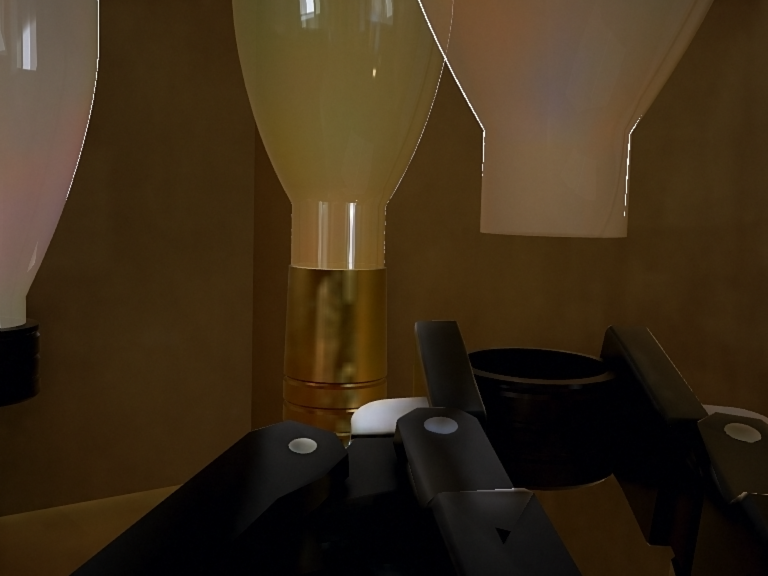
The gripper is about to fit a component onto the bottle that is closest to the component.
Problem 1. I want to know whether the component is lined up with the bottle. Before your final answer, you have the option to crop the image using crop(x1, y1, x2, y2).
crop(320, 120, 710, 510)
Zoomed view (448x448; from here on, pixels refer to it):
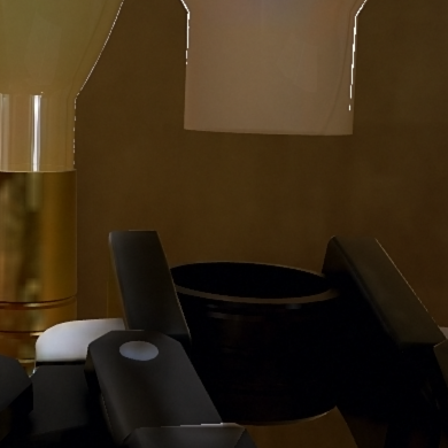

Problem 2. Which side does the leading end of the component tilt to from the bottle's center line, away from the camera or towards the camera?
Towards

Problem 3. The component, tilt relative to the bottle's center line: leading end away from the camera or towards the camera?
Towards

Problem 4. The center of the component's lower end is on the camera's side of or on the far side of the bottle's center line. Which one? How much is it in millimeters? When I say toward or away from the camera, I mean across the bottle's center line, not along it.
Unclear from this view: somewhere between 9.0 mm to the camera's side and 14.0 mm to the far side. I'd look again from closer, or from another side.
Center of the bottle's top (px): (266, 131)
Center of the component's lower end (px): (246, 278)
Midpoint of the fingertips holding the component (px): (236, 291)
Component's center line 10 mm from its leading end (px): (243, 342)
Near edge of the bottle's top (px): (267, 134)
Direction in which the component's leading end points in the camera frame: [0.03, -0.99, -0.14]
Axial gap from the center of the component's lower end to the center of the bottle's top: 22.5 mm
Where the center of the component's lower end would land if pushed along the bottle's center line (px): (253, 130)
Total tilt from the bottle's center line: 2 degrees
